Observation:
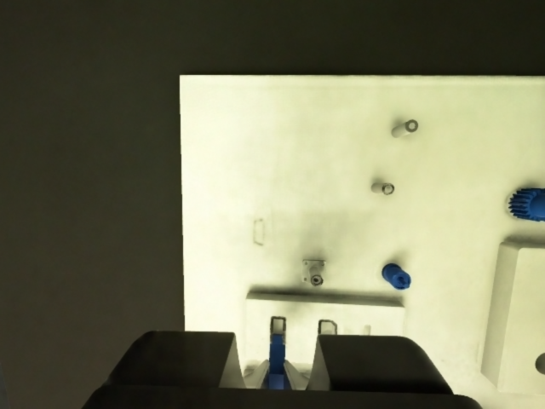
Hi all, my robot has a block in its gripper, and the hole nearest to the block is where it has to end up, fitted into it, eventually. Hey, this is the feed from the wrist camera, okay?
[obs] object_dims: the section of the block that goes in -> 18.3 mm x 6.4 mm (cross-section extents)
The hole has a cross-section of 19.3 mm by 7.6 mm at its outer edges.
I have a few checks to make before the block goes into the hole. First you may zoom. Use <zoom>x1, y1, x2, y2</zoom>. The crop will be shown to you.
<zoom>220, 299, 330, 409</zoom>
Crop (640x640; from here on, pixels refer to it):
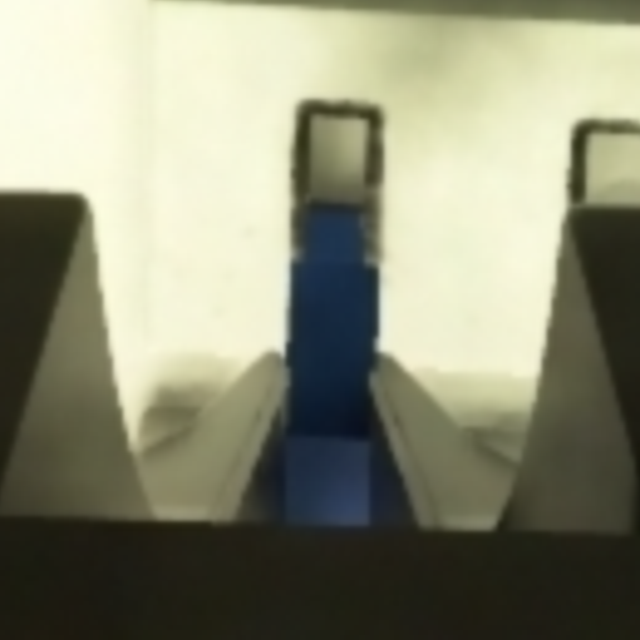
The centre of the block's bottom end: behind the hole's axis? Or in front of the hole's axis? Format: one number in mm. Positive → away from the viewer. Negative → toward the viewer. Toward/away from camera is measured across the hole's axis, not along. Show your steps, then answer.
Leading end at (332, 280), hole at (336, 186)
Gap along the axis ≈ 19.0 mm
Pushed straight in, it lands at (336, 169)
Its miss has a component of 17.5 px toward the viewer
Scale that way ≈ 7.21 px/mm
Offset = 17.5 / 7.21 = 2.4 mm
Answer: -2.4
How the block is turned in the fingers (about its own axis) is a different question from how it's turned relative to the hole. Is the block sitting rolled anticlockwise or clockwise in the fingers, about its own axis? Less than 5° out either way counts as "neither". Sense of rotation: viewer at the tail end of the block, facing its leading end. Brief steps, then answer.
Across its leading end, its midline runs from (304, 278) to (359, 282)
Square in the fingers, that would run from (304, 279) to (359, 281)
So it's rolled about 2° clockwise
Answer: neither
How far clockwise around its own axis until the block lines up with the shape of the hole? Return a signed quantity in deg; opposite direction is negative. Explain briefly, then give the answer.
Across its leading end, its midline runs from (304, 278) to (359, 282)
Matched to the hole, that would run from (304, 278) to (359, 281)
So it's rolled about 1° clockwise
Answer: -1
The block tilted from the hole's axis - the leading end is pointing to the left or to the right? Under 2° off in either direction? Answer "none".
none
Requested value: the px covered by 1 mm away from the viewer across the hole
7.2
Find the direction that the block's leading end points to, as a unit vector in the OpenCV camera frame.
[0.04, -0.09, 1.00]
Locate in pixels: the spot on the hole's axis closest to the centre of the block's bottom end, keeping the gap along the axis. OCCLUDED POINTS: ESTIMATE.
(331, 299)
